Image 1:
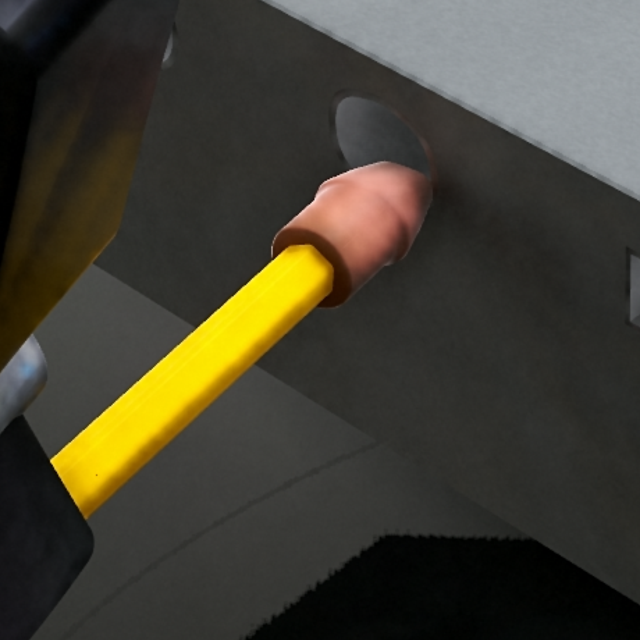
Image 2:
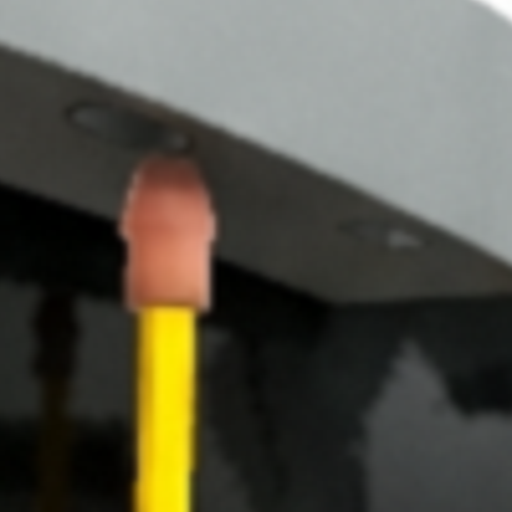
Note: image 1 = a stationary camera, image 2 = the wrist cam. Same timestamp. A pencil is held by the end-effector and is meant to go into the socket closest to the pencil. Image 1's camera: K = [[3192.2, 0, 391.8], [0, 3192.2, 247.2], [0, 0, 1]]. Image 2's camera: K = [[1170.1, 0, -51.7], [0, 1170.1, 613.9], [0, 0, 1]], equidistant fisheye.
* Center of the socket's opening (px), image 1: (382, 151)
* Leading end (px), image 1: (407, 180)
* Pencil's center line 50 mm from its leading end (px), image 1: (177, 389)
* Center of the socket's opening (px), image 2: (130, 129)
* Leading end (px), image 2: (168, 160)
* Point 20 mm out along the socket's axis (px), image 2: (99, 258)
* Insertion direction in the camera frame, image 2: [0.24, -0.96, -0.12]
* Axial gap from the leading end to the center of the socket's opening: 2.5 mm
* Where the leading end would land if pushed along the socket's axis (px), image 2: (172, 144)
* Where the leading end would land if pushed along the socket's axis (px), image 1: (421, 170)
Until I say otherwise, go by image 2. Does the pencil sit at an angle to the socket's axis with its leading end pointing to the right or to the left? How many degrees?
Left, 12 degrees
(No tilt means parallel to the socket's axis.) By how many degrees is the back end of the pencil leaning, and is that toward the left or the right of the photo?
12°, toward the right.
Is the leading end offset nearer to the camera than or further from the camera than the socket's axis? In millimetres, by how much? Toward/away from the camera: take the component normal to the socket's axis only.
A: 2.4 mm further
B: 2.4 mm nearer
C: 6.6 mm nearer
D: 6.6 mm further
A
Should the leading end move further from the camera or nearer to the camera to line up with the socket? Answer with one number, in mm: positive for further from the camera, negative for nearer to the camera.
-2.4
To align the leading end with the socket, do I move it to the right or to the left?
Left
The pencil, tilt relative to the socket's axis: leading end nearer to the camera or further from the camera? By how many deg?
Nearer, 1 degree
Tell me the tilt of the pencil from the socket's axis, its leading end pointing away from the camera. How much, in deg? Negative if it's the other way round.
-1
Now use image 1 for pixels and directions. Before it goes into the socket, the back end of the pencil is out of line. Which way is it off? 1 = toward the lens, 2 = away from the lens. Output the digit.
1
